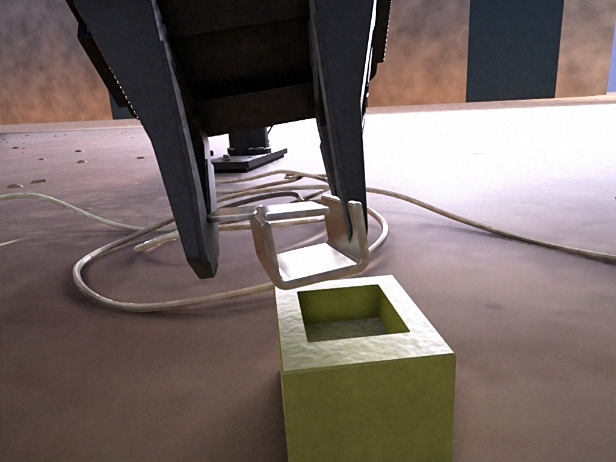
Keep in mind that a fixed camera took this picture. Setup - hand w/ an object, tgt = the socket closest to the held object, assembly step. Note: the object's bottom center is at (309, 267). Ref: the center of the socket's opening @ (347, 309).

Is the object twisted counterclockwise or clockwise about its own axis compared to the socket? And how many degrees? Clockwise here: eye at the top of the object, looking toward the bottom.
counterclockwise, 8 degrees

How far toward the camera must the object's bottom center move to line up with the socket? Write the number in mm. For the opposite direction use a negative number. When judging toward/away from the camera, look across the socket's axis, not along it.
0.6

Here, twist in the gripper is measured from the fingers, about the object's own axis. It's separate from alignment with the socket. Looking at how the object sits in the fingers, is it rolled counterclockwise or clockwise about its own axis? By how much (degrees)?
counterclockwise, 9 degrees

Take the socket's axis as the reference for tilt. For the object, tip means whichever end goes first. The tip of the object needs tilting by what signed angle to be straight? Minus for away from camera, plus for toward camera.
-5°

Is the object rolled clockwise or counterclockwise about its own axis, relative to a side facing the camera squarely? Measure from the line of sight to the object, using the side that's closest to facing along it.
counterclockwise
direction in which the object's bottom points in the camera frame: [0.18, 0.97, 0.18]
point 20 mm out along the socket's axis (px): (345, 244)
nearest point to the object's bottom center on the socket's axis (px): (346, 267)
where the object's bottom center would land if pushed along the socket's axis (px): (312, 309)
